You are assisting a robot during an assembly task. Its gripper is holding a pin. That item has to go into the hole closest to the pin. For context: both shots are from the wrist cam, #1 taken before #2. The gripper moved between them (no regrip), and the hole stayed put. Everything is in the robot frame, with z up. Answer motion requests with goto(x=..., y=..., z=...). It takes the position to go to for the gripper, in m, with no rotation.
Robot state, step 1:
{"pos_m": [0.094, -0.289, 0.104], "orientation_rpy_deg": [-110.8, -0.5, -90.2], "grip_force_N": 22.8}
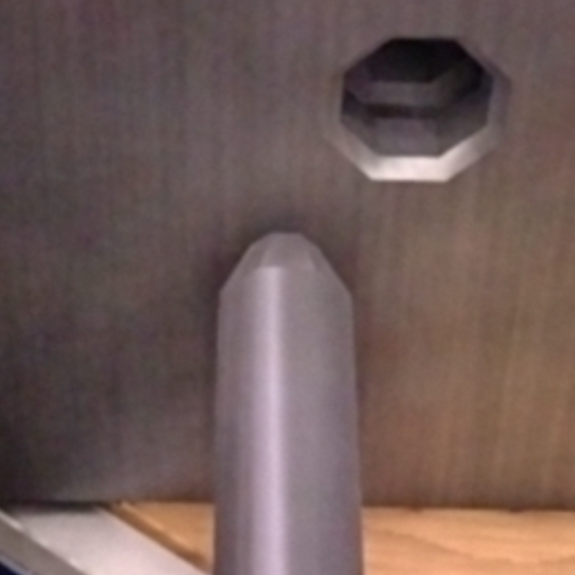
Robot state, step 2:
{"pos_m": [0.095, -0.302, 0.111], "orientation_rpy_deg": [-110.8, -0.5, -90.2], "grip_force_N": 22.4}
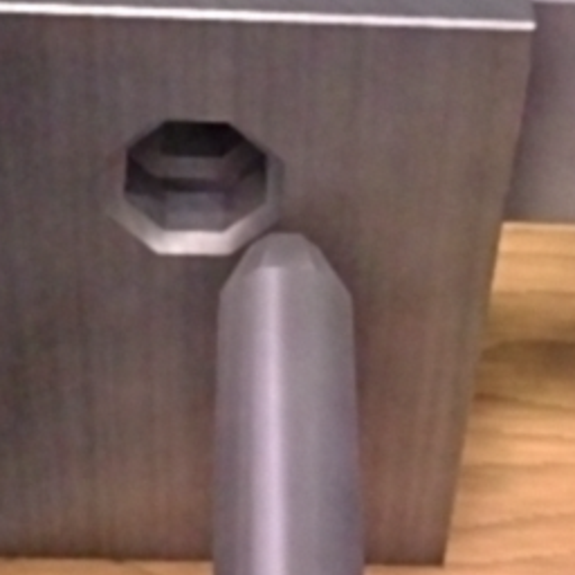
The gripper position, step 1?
[0.094, -0.289, 0.104]
